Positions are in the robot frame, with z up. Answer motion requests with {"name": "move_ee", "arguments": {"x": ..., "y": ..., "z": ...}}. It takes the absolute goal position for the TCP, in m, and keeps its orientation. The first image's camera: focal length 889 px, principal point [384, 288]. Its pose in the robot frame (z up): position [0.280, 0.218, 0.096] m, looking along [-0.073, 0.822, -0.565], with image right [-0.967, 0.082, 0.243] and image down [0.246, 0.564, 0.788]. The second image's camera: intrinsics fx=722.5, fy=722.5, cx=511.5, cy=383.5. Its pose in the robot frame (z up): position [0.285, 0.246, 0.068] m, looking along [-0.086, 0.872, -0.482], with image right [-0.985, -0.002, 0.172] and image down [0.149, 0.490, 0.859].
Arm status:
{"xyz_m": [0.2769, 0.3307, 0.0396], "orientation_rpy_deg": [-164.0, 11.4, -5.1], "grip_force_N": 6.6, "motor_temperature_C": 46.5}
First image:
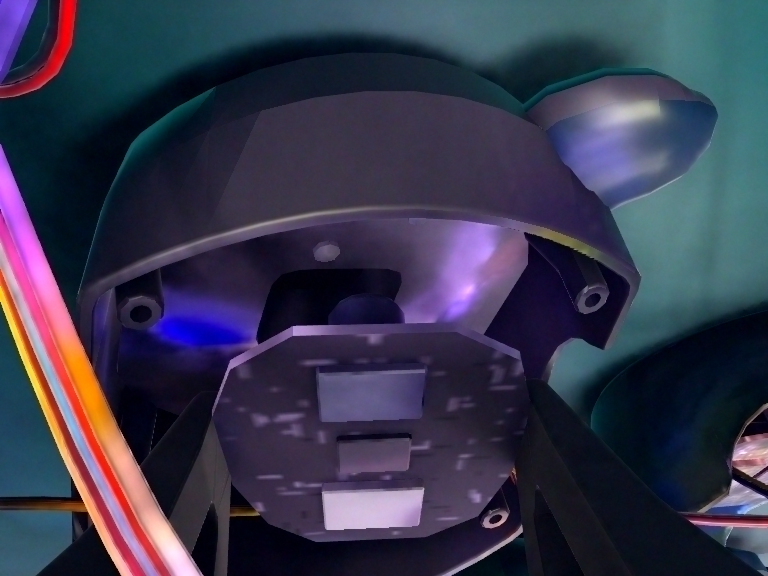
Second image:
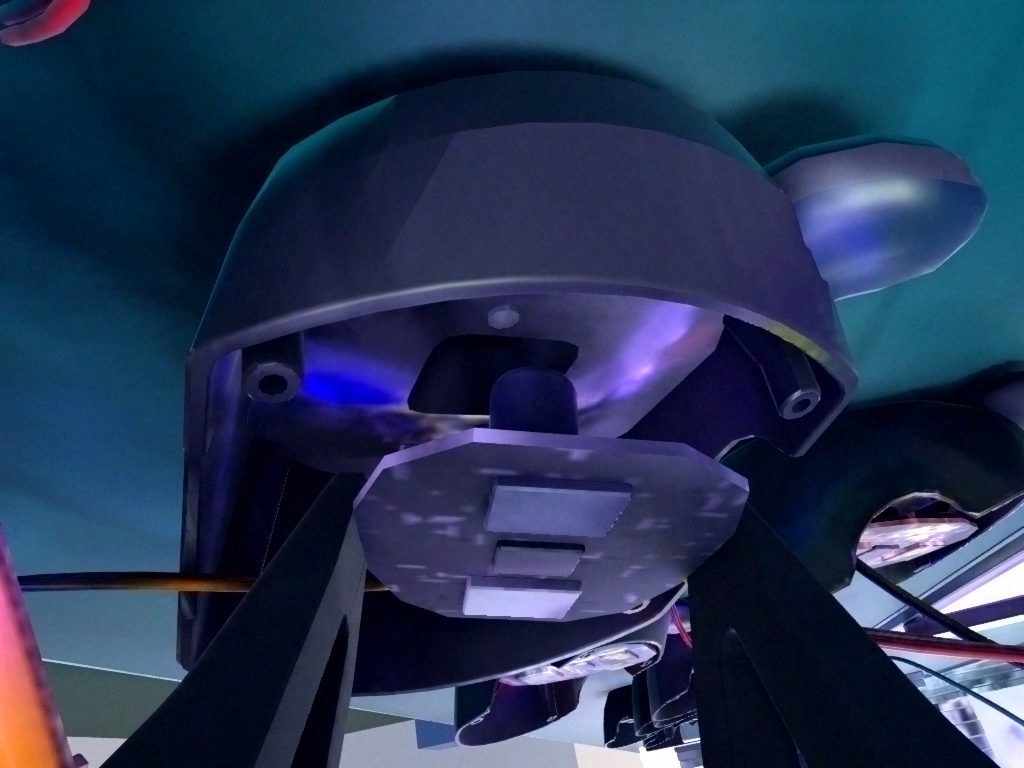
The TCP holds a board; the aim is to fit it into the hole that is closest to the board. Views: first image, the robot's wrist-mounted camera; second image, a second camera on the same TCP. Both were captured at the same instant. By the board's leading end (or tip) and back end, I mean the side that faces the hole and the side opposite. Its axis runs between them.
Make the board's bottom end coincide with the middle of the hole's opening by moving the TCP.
{"name": "move_ee", "arguments": {"x": 0.2826, "y": 0.3306, "z": 0.0378}}
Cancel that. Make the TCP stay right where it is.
{"name": "move_ee", "arguments": {"x": 0.2769, "y": 0.3307, "z": 0.0396}}
